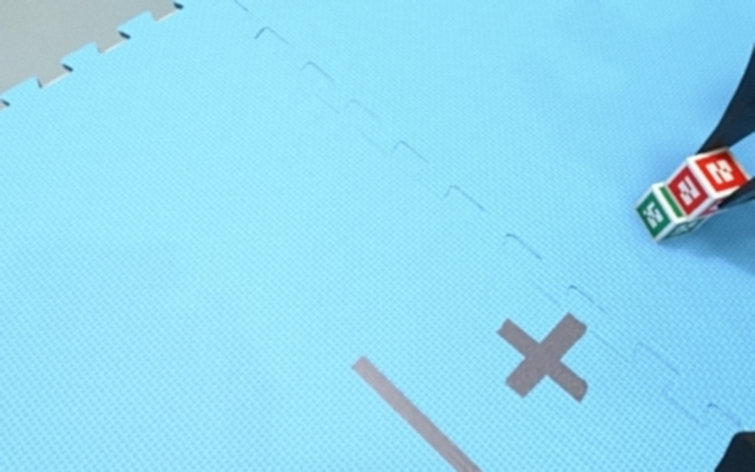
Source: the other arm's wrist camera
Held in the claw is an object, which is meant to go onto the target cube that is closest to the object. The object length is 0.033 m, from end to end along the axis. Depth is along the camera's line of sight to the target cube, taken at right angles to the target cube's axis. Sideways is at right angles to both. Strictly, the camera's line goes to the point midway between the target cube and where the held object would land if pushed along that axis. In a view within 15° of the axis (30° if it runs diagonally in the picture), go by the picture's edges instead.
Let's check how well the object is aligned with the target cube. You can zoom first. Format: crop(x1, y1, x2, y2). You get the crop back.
crop(595, 150, 755, 310)
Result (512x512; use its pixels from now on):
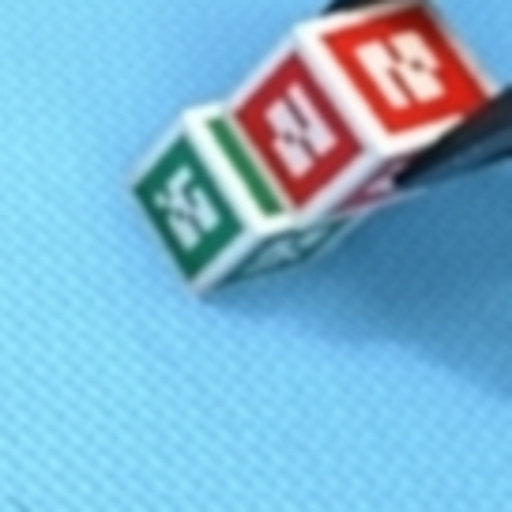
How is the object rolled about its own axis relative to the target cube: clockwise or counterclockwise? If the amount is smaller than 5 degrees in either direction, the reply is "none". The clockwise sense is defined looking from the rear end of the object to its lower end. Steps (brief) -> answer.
Across its lower end, its midline runs from [278, 91] to [360, 211]
Matched to the target cube, that would run from [279, 91] to [359, 212]
So it's rolled about 1° counterclockwise
Answer: none
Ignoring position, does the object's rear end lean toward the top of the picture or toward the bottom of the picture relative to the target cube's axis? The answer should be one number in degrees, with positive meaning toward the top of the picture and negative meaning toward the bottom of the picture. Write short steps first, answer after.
Lower end at [318, 150]
30 mm back along its center line: [397, 76]
If it were straight, that would be at [396, 76]
The difference has a component of 1.4 px toward the bottom of the picture
At about 5.14 px/mm, that's 1.4 / 5.14 = 0.3 mm
Its rear end leans asin(0.3 / 30) = 1° that way, so its lower end points toward the top of the picture
Answer: -1
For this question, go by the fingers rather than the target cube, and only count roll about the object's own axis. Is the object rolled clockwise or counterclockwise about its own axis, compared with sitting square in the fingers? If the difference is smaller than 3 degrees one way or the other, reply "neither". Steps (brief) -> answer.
Across its lower end, its midline runs from [278, 91] to [360, 211]
Square in the fingers, that would run from [277, 91] to [360, 211]
So it's rolled about 0°
Answer: neither
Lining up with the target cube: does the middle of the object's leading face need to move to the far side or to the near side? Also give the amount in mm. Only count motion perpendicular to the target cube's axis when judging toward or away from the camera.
6.2 mm to the near side
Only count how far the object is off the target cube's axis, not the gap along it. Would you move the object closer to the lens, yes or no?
Yes
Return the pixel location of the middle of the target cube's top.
[284, 154]
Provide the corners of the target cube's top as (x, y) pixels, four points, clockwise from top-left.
[182, 112], [306, 76], [388, 196], [260, 235]
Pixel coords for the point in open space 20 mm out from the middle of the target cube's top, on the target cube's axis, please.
[333, 105]
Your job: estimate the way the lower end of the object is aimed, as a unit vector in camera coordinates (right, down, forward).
[-0.05, 0.45, 0.89]
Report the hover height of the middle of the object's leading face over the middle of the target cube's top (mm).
0.6
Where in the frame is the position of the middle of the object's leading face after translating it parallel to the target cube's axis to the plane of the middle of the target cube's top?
[317, 152]
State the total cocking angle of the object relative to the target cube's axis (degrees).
1
